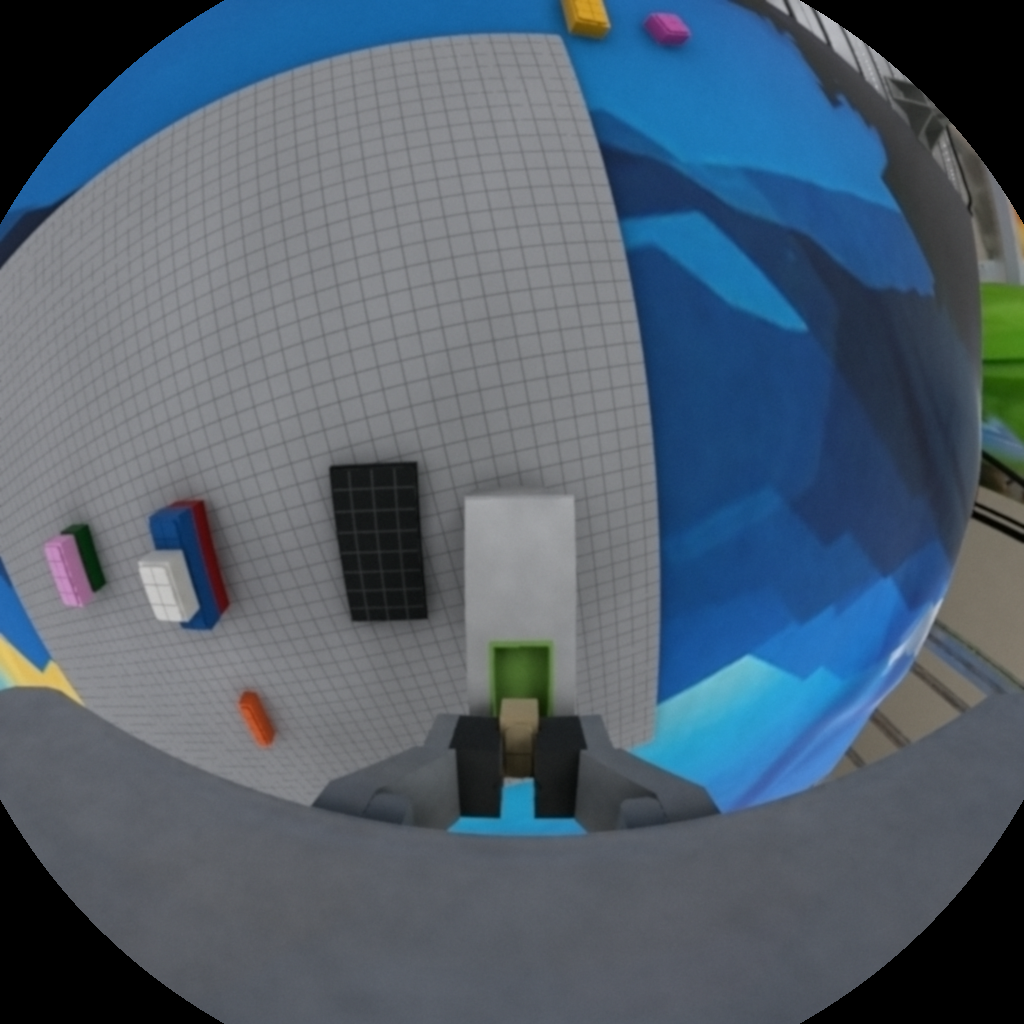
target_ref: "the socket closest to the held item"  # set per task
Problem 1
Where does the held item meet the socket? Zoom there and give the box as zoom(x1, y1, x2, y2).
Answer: zoom(390, 580, 640, 830)
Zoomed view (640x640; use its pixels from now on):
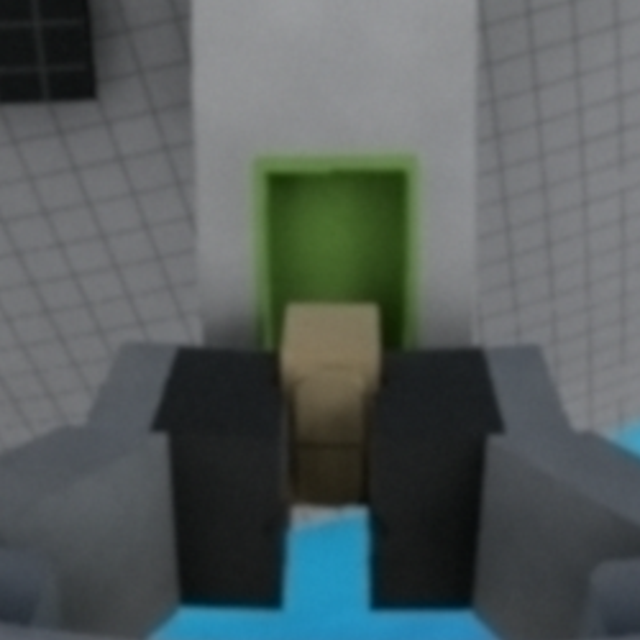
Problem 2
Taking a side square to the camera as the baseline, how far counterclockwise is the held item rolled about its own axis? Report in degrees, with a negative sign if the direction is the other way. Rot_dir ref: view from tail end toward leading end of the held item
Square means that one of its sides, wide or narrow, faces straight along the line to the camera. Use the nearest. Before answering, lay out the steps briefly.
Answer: Across its leading end, its midline runs from [288, 380] to [375, 381]
Square to the camera, that would run from [288, 379] to [375, 382]
So it's rolled about 1° counterclockwise
Answer: 1
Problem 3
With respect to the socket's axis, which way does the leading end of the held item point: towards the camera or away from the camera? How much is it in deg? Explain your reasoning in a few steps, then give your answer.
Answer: If it were straight, the held item would be seen about 23° from end-on
It's seen about 28° from end-on
Its tail end leans 28 - 23 = 5° away from the camera, so its leading end points towards the camera
Answer: 5 degrees towards
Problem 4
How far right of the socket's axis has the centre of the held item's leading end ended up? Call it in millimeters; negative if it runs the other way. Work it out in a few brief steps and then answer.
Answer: Leading end at [331, 381], socket at [336, 279]
Gap along the axis ≈ 7.4 mm
Pushed straight in, it lands at [331, 352]
Its miss has a component of 5.3 px left
Scale that way ≈ 10.47 px/mm
Offset = 5.3 / 10.47 = 0.5 mm
Answer: -0.5
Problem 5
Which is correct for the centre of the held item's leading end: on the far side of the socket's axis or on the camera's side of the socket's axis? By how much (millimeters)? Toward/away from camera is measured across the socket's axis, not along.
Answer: 7.7 mm to the far side
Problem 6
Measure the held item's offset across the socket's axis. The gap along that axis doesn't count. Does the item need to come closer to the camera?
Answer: Yes.
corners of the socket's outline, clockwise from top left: [262, 170], [409, 168], [408, 379], [266, 381]
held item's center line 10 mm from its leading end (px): [329, 435]
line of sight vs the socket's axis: 18 degrees
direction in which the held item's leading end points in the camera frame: [0.04, 0.05, 1.00]
